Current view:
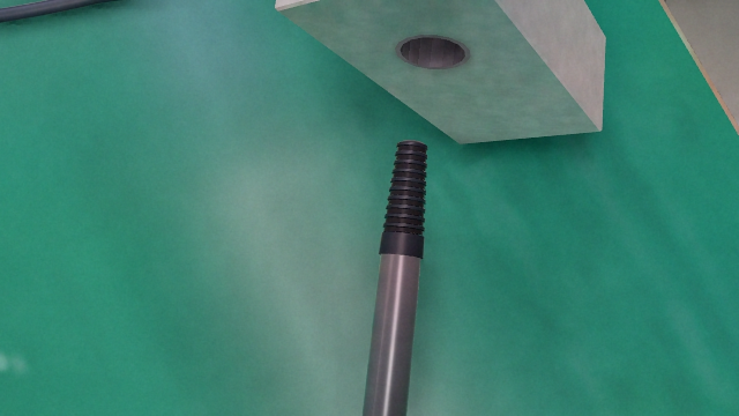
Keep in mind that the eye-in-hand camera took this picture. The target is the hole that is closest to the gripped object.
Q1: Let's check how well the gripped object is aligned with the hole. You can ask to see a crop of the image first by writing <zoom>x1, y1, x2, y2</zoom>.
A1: <zoom>270, 10, 620, 360</zoom>
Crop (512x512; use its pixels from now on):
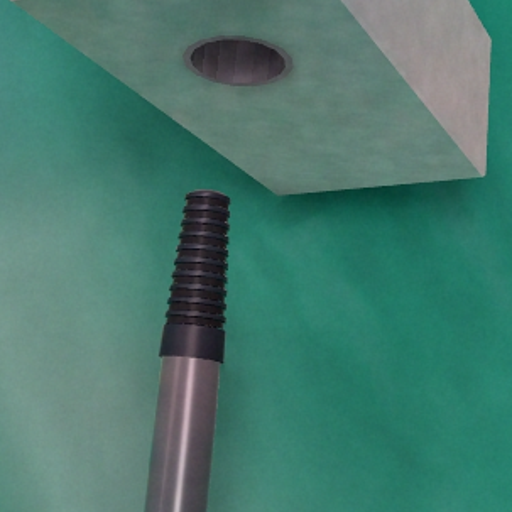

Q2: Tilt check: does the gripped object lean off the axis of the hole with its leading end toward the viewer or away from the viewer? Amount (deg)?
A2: toward, 5°

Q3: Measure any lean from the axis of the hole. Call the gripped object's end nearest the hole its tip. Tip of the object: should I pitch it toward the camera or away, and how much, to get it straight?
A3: Away, 5°

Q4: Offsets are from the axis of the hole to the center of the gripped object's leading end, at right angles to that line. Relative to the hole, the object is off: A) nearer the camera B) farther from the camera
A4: B

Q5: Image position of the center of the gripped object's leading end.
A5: (208, 193)

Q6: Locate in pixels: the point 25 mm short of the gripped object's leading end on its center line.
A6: (194, 326)

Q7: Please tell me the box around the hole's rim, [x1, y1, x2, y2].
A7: [191, 39, 285, 83]

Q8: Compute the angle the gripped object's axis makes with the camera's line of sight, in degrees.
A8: 76°

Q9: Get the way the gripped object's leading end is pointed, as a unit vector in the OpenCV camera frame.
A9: [0.11, -0.98, 0.14]

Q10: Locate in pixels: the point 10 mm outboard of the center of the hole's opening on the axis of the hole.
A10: (232, 113)

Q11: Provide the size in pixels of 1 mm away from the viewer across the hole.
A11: 2.5

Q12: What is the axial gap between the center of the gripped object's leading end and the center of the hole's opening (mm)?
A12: 22.6 mm

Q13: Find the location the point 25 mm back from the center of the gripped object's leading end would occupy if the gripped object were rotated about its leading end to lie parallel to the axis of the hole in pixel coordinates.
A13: (194, 325)
